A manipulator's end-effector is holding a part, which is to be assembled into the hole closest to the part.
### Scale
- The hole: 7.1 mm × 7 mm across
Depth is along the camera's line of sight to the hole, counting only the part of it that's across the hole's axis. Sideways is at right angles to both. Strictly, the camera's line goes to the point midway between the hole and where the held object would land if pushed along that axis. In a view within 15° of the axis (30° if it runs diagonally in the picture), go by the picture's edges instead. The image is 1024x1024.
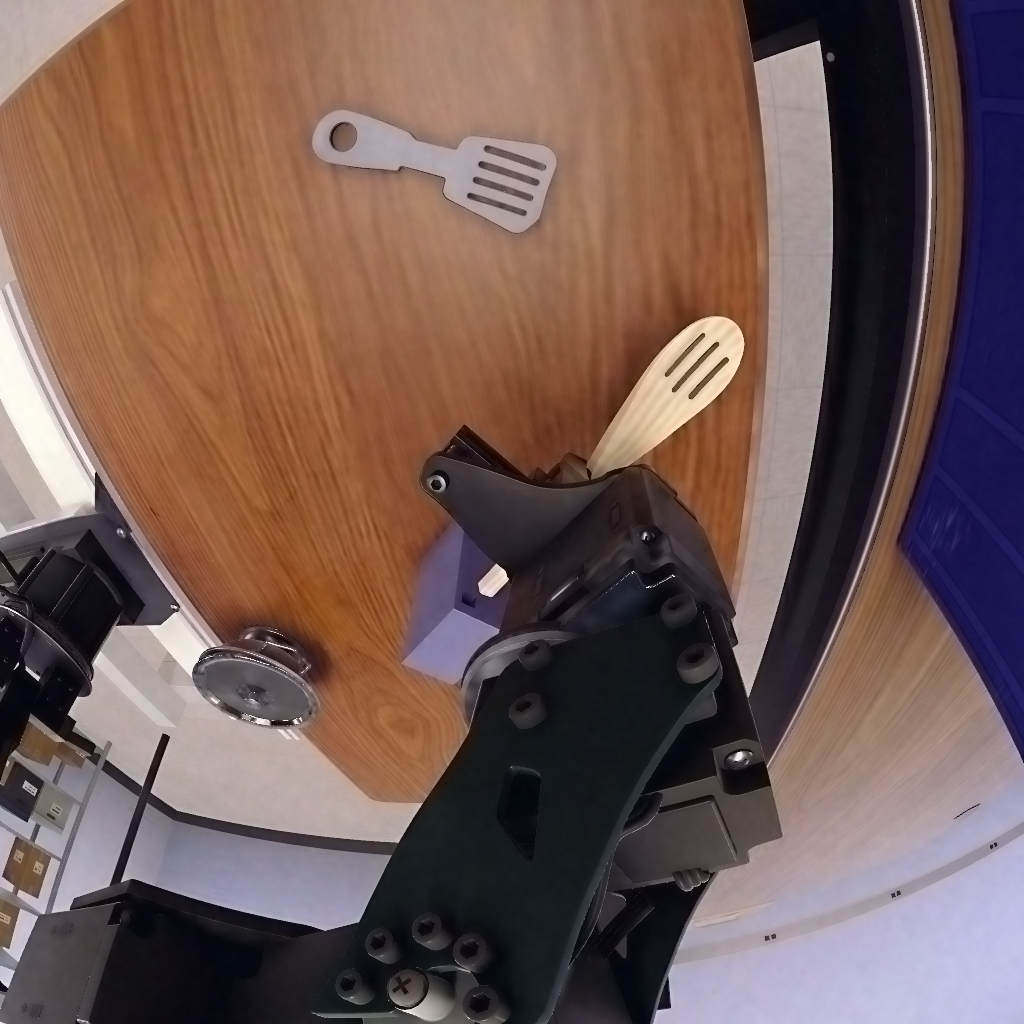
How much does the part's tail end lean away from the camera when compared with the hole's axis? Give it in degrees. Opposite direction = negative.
5
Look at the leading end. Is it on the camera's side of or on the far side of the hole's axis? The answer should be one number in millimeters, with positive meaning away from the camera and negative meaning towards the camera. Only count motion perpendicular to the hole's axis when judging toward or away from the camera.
0
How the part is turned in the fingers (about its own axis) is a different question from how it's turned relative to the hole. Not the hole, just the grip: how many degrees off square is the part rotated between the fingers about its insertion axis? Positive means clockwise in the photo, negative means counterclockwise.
-22°
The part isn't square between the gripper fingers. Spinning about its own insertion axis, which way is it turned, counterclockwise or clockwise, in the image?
counterclockwise
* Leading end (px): (484, 590)
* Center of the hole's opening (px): (468, 599)
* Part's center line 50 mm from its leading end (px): (561, 510)
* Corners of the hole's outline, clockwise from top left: (462, 590), (476, 596), (475, 608), (461, 602)
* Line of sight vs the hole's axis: 50 deg
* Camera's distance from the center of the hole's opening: 22.3 cm
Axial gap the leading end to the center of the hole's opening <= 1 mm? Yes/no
No
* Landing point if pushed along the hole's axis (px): (472, 603)
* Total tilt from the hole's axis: 5 deg
